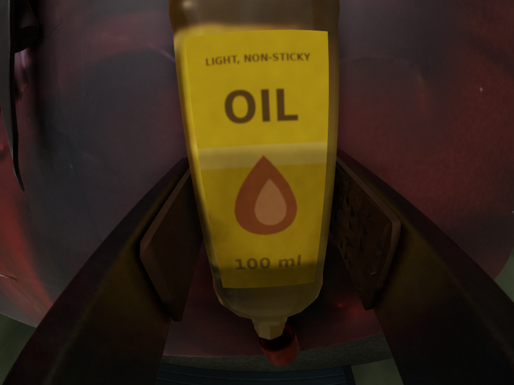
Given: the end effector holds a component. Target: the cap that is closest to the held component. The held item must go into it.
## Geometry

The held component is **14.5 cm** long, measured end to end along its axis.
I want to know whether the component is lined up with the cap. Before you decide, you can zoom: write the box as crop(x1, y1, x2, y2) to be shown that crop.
crop(190, 250, 320, 380)
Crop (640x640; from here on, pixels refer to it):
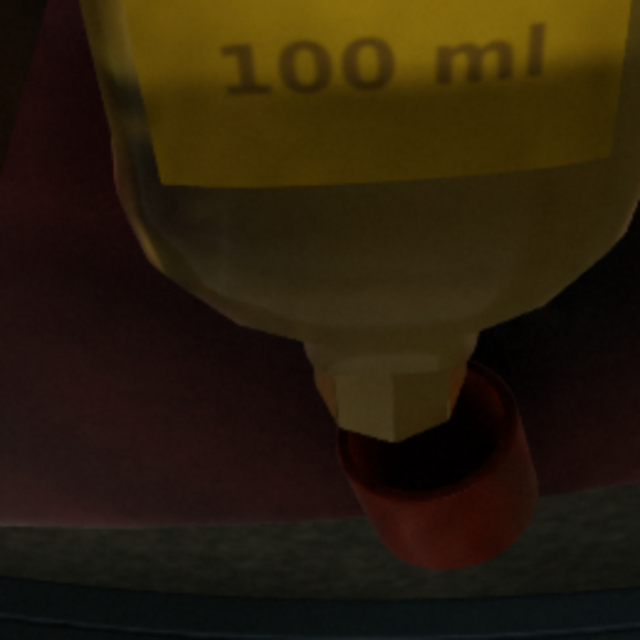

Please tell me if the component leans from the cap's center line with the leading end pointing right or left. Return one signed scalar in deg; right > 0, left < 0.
-10

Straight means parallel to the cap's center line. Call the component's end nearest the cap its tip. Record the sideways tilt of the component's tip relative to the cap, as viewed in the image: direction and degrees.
Left, 10°

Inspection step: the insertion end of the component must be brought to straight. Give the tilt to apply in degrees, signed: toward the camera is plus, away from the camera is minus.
6°

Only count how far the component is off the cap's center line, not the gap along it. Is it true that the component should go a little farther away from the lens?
No

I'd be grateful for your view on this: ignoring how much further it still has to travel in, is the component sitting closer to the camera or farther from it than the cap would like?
farther

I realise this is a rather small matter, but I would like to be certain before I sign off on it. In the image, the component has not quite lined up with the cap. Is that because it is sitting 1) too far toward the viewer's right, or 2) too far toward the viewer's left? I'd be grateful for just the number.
2

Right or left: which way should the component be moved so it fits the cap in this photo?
right
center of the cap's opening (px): [424, 425]
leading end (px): [390, 380]
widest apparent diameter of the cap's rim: 158 px
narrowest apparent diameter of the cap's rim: 125 px
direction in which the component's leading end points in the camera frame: [0.05, 0.88, 0.46]
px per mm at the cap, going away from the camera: 7.3
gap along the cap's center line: 7.6 mm
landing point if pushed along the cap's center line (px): [405, 415]
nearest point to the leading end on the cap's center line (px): [411, 389]
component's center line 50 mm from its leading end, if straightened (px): [260, 36]
